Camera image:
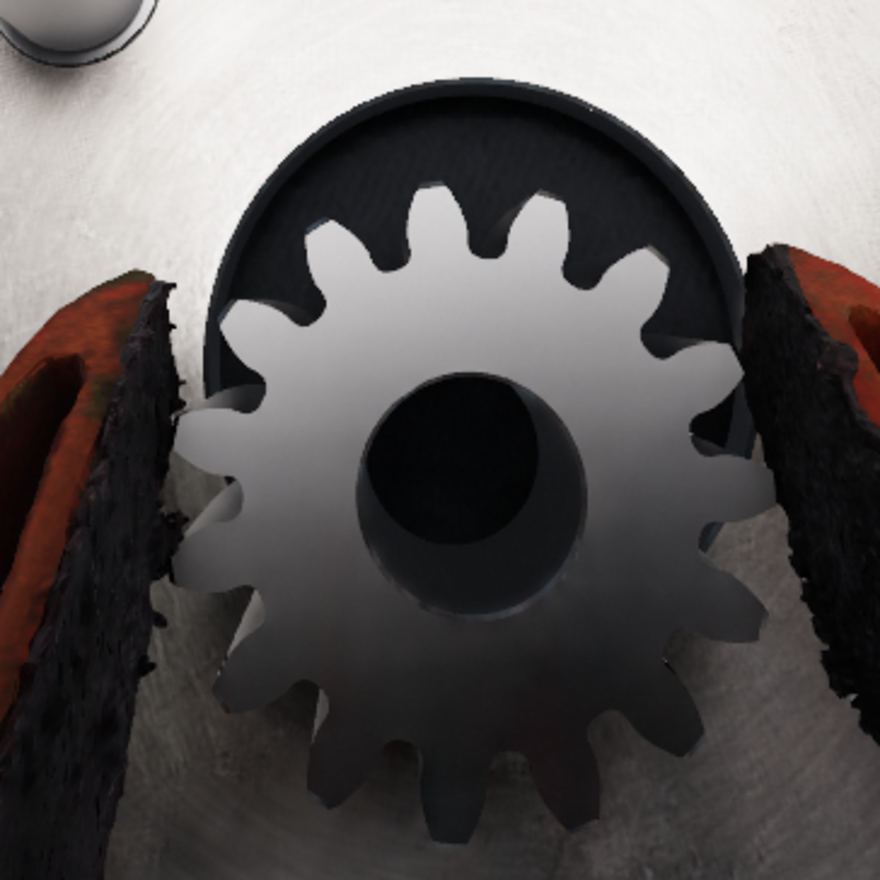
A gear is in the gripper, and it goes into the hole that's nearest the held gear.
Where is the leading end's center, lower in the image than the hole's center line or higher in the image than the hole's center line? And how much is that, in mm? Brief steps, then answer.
Leading end at (451, 450), hole at (480, 351)
Gap along the axis ≈ 2.8 mm
Pushed straight in, it lands at (450, 447)
Its miss has a component of 95.3 px toward the bottom of the picture
Scale that way ≈ 11.62 px/mm
Offset = 95.3 / 11.62 = 8.2 mm
=> 8.2 mm lower
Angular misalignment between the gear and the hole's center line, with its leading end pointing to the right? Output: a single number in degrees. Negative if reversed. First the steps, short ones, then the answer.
Leading end at (451, 450)
20 mm back along its center line: (466, 482)
If it were straight, that would be at (461, 477)
The difference has a component of 5.1 px to the right
At about 13.76 px/mm, that's 5.1 / 13.76 = 0.4 mm
Its back end leans asin(0.4 / 20) = 1° that way, so its leading end points to the left
=> -1
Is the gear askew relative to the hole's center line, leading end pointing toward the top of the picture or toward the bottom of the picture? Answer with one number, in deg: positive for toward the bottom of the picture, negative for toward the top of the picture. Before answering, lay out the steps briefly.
Leading end at (451, 450)
20 mm back along its center line: (466, 482)
If it were straight, that would be at (461, 477)
The difference has a component of 5.3 px toward the bottom of the picture
At about 14.85 px/mm, that's 5.3 / 14.85 = 0.4 mm
Its back end leans asin(0.4 / 20) = 1° that way, so its leading end points toward the top of the picture
=> -1
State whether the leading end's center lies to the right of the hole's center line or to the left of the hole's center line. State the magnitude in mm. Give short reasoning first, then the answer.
Leading end at (451, 450), hole at (480, 351)
Gap along the axis ≈ 2.8 mm
Pushed straight in, it lands at (450, 447)
Its miss has a component of 32.0 px to the left
Scale that way ≈ 10.96 px/mm
Offset = 32.0 / 10.96 = 2.9 mm
=> 2.9 mm left
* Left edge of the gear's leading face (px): (210, 450)
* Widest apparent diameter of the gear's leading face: 514 px
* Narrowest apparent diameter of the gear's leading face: 477 px
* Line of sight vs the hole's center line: 3°
